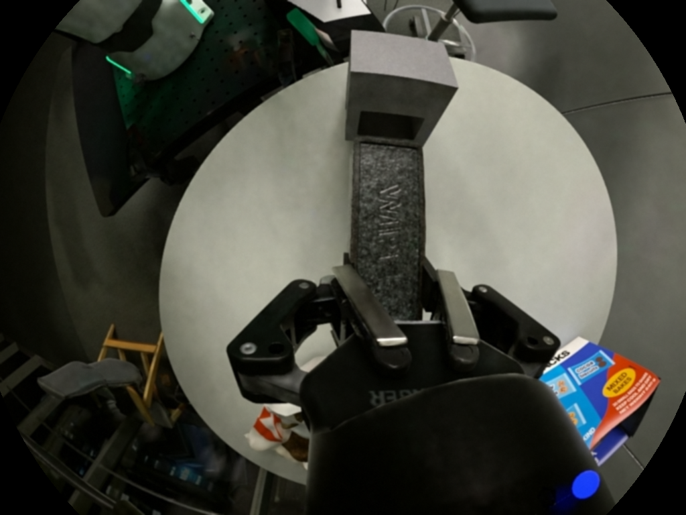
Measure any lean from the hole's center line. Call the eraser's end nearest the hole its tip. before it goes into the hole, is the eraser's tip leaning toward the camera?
yes
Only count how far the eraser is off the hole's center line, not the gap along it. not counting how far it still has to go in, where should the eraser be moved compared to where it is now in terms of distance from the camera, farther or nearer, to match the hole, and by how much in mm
farther, 8.5 mm
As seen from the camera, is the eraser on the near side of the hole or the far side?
near
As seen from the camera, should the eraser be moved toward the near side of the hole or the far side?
far
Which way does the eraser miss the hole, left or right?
left
